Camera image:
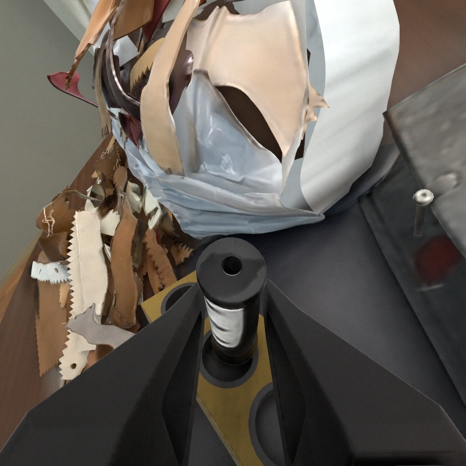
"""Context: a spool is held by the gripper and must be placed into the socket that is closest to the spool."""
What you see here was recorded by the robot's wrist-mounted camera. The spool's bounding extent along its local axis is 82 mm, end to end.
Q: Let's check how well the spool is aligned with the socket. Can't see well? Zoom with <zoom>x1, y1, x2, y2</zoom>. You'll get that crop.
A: <zoom>140, 180, 360, 400</zoom>
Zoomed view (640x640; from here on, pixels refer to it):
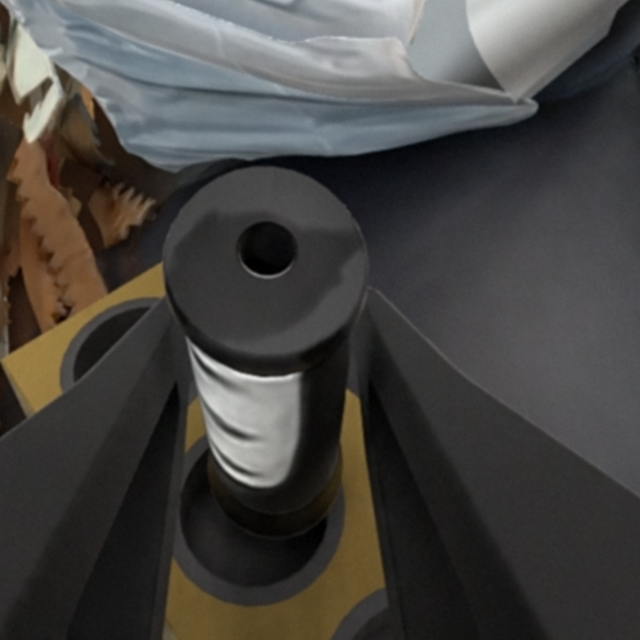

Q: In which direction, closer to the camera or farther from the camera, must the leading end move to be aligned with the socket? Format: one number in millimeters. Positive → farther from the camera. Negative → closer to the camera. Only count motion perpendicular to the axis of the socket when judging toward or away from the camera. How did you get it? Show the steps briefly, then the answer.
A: Leading end at [275, 465], socket at [254, 500]
Gap along the axis ≈ 2.2 mm
Pushed straight in, it lands at [275, 470]
Its miss has a component of 28.7 px farther from the camera
Scale that way ≈ 4.77 px/mm
Offset = 28.7 / 4.77 = 6.0 mm
So: -6.0

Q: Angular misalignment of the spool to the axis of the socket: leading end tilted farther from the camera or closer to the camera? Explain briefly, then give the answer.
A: Leading end at [275, 465]
50 mm back along its center line: [272, 363]
If it were straight, that would be at [272, 324]
The difference has a component of 36.9 px closer to the camera
At about 5.22 px/mm, that's 36.9 / 5.22 = 7.1 mm
Its rear end leans asin(7.1 / 50) = 8° that way, so its leading end points farther from the camera
So: farther
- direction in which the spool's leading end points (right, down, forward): [0.02, 0.67, 0.74]
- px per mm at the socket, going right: 4.8
